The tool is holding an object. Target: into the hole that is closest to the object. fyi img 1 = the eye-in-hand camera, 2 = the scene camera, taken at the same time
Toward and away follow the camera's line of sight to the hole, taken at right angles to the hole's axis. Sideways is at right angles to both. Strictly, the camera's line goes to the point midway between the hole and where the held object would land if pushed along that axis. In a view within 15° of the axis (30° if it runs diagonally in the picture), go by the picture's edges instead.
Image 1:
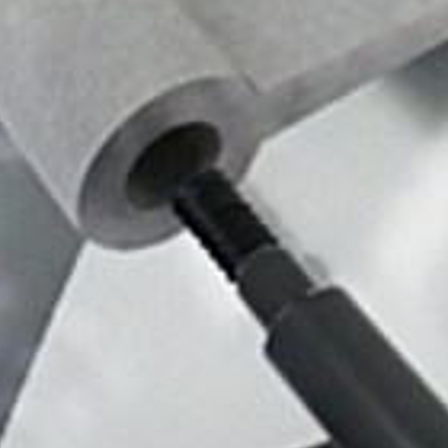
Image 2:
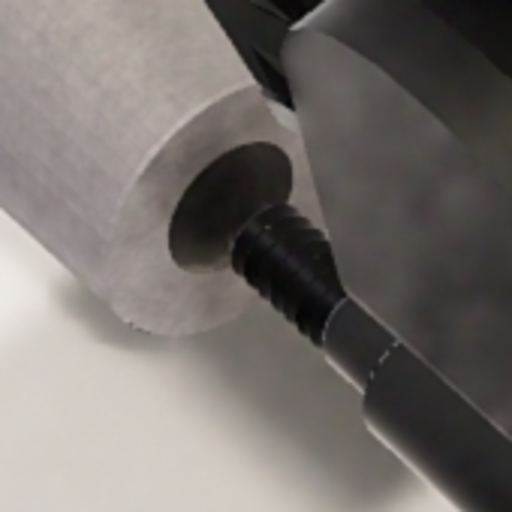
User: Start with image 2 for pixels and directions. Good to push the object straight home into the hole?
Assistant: Yes. It's lined up and straight, so slide it straight in.
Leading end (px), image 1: [189, 180]
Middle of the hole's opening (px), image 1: [174, 167]
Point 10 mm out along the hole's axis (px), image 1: [217, 219]
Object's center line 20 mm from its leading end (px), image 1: [279, 292]
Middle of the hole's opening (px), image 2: [230, 208]
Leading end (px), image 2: [250, 227]
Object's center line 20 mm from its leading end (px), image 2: [381, 346]
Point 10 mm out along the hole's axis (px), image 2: [296, 266]
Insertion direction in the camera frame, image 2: [-0.58, -0.55, 0.60]
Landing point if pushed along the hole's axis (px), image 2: [233, 211]
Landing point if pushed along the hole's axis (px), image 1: [177, 166]
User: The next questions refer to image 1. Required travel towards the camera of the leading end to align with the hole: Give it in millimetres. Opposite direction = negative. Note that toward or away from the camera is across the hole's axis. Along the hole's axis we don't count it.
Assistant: 0
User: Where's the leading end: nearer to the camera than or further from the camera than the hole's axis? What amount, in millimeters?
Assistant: 0 mm
